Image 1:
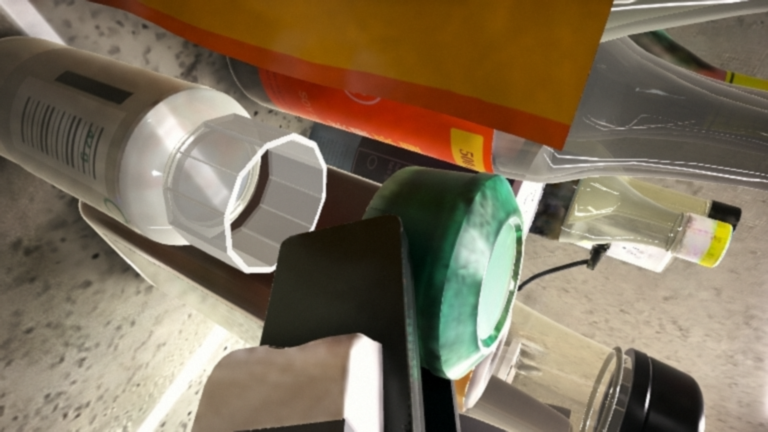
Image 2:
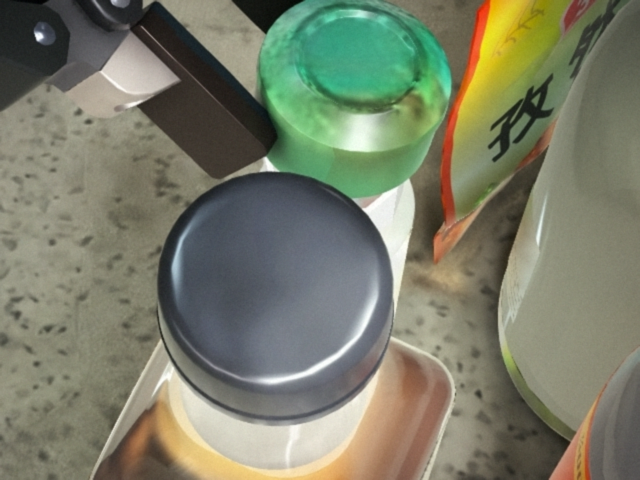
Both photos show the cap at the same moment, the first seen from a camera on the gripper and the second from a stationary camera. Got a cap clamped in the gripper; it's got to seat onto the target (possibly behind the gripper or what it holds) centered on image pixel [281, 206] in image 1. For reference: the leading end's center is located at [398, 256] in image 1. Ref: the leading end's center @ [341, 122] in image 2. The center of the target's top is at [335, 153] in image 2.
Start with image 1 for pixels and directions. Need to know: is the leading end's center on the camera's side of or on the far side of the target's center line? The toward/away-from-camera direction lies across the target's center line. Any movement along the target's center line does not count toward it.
Far side
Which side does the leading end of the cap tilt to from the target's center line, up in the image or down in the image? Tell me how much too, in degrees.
Down, 8 degrees
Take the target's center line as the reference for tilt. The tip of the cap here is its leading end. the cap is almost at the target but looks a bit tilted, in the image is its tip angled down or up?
its tip is angled down.
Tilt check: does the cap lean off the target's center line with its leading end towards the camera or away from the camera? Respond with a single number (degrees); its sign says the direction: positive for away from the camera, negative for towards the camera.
+7
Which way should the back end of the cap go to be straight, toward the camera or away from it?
Away from the camera, by 7°.
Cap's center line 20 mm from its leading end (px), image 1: [488, 278]
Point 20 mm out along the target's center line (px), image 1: [354, 236]
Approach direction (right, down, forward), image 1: [-0.85, -0.33, 0.41]
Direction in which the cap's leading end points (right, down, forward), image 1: [-0.85, -0.17, 0.49]
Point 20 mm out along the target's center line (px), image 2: [337, 113]
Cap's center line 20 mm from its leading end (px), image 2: [357, 67]
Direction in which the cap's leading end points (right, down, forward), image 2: [-0.16, 0.50, 0.85]
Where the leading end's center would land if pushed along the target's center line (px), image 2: [336, 178]
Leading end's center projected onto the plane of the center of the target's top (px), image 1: [296, 213]
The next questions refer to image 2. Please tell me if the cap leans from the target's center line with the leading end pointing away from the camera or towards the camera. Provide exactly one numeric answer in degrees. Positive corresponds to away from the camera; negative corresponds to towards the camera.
-8
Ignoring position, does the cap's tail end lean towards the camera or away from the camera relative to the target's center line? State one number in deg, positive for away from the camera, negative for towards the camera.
+8
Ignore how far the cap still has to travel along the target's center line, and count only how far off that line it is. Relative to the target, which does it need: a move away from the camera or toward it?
away
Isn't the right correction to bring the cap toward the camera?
No
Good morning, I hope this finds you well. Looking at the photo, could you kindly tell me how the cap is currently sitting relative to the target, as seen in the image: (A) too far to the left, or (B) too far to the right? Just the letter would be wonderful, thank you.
B
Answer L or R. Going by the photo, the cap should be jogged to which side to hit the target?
L
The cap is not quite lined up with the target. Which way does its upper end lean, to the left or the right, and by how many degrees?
To the right, 7°
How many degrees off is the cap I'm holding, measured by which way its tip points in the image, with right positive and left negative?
-7°
